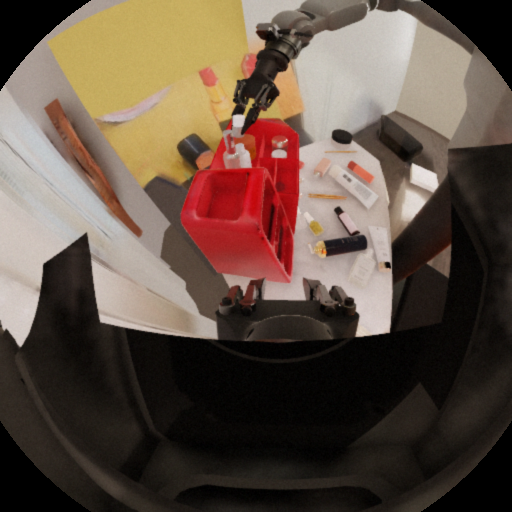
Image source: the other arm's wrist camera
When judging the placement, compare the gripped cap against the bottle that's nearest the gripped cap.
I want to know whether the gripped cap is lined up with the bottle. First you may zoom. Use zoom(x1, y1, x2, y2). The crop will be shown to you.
zoom(190, 70, 290, 170)
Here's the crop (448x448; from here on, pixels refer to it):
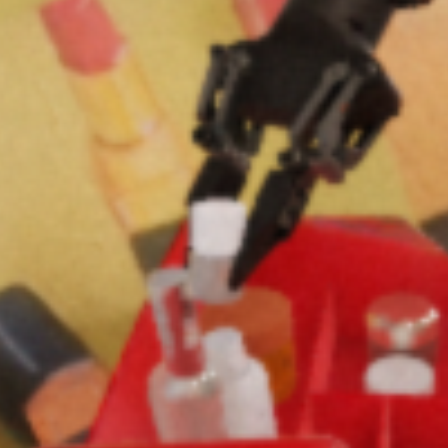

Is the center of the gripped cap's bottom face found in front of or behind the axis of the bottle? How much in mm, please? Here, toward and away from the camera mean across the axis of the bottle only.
Unclear from this view: probably between 1.0 mm in front and 15.0 mm behind. A closer look or another angle would help.

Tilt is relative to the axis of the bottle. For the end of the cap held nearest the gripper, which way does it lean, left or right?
right

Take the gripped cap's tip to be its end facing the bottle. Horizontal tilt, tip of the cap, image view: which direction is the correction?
Right

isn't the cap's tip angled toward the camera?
yes

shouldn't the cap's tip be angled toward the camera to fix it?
no

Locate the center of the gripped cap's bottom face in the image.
[216, 295]

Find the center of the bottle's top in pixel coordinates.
[221, 339]

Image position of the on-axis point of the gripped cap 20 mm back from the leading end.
[217, 256]

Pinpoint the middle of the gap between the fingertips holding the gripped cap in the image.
[208, 285]

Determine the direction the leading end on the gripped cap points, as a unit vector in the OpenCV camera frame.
[-0.07, 0.60, 0.80]

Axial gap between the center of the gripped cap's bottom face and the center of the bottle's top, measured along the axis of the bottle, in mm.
Hard to tell at this size: about 0 to 33 mm. A closer look would settle it.

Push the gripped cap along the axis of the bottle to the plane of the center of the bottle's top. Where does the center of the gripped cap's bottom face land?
[223, 337]
